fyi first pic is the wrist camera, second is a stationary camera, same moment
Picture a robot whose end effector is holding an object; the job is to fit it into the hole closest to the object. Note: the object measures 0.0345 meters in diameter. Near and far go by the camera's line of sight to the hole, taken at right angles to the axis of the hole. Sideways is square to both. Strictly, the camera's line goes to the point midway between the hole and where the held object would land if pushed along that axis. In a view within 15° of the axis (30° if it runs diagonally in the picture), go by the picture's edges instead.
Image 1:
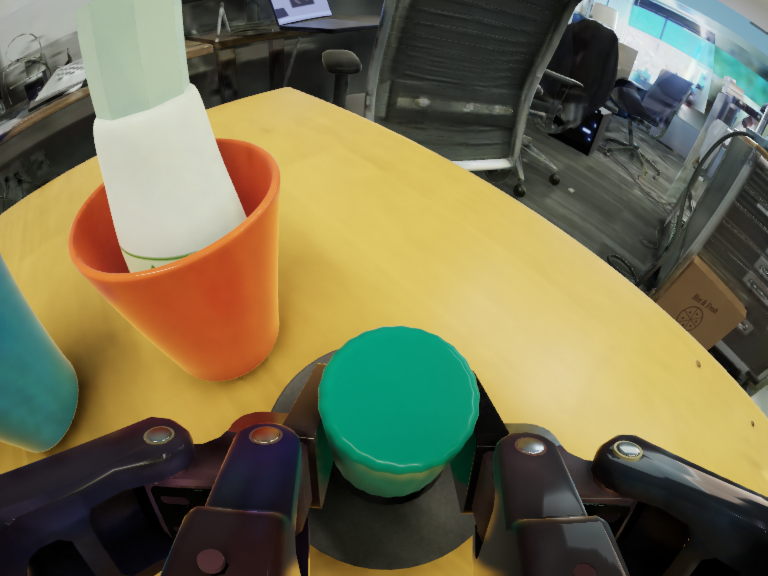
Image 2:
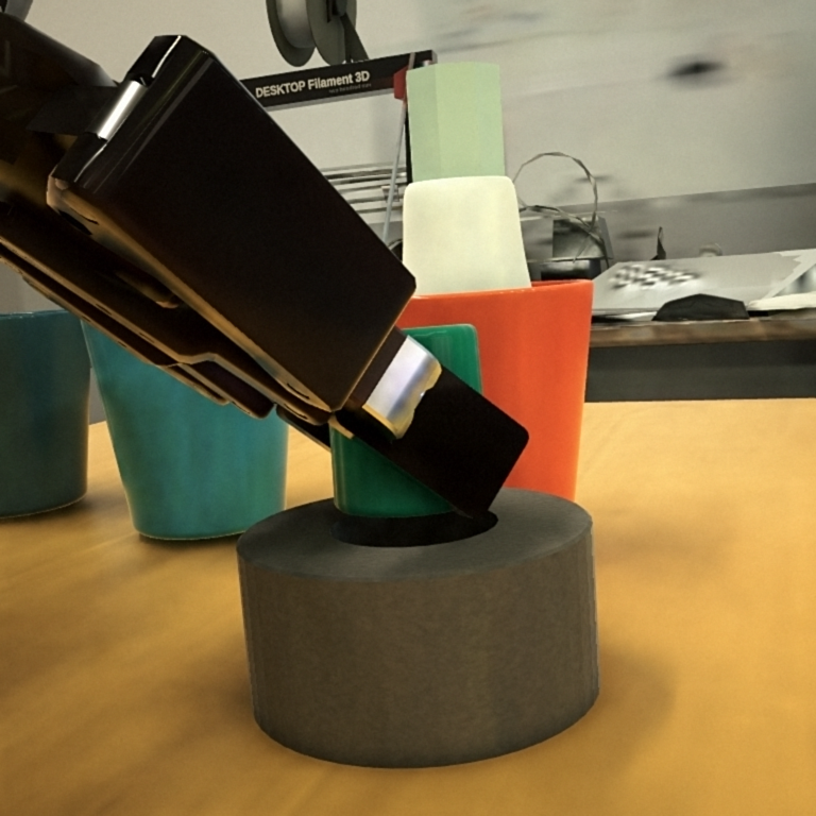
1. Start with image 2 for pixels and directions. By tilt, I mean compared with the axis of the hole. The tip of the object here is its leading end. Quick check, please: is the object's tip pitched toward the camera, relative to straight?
Yes
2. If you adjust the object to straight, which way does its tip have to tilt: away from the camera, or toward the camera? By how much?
Away from the camera, 3 degrees
